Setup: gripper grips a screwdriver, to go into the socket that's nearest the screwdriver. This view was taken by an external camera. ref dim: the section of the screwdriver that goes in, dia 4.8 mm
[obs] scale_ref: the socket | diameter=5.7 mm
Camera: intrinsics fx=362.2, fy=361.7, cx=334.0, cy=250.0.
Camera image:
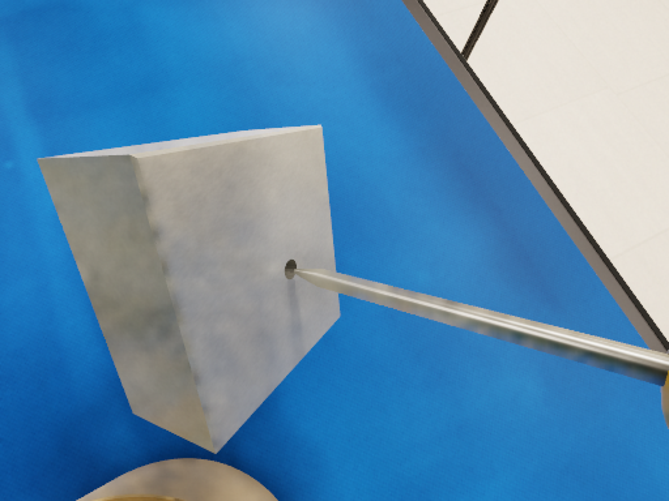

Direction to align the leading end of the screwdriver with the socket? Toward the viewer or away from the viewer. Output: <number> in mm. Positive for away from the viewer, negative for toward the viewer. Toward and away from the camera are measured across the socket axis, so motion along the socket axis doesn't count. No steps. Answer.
0.3

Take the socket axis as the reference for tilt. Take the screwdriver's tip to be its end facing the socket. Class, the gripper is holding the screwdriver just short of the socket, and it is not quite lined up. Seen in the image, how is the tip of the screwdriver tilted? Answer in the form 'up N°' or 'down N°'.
up 5.1°

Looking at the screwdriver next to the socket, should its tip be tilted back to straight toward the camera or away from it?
Its tip should be tilted back toward the camera.

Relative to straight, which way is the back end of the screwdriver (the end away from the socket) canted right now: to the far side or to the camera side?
Camera side
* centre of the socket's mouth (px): [290, 269]
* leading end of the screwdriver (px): [295, 271]
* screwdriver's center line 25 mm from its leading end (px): [373, 292]
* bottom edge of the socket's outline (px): [289, 279]
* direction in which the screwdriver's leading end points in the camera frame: [-0.78, -0.16, 0.61]
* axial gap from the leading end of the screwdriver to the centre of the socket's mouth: 1.8 mm
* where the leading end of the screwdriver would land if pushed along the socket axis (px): [290, 270]
